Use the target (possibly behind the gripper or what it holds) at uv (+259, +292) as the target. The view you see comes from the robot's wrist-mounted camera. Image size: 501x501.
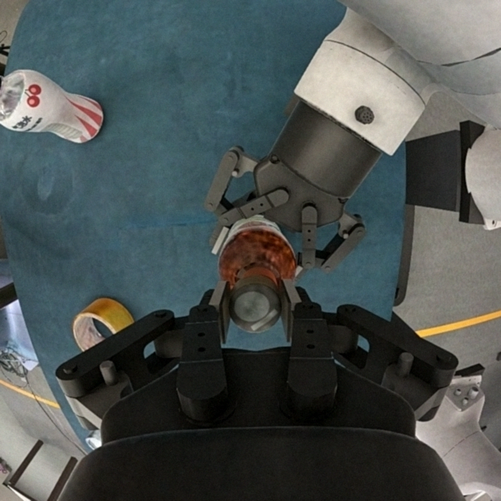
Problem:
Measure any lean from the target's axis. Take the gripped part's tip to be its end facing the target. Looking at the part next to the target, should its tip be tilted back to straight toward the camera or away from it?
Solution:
Its tip should be tilted back toward the camera.
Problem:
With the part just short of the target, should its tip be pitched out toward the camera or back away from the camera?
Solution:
Out toward the camera
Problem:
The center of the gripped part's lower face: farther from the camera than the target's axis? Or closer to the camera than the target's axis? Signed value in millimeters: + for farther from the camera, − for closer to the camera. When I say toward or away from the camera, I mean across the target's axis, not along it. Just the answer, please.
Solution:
-0.5
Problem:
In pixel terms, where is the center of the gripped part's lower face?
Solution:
(254, 299)
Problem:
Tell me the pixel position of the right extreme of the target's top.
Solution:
(278, 291)
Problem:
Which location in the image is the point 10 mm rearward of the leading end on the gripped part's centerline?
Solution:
(255, 304)
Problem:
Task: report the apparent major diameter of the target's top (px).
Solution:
39
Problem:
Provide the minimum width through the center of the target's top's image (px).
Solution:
36
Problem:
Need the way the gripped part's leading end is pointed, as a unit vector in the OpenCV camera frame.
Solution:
[0.00, -0.14, 0.99]
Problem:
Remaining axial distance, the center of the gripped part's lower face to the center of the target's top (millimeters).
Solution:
10.4 mm
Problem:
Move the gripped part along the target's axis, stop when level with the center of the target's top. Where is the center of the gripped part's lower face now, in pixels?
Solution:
(254, 292)
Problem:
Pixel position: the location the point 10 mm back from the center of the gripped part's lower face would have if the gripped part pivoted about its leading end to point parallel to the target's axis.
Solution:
(255, 306)
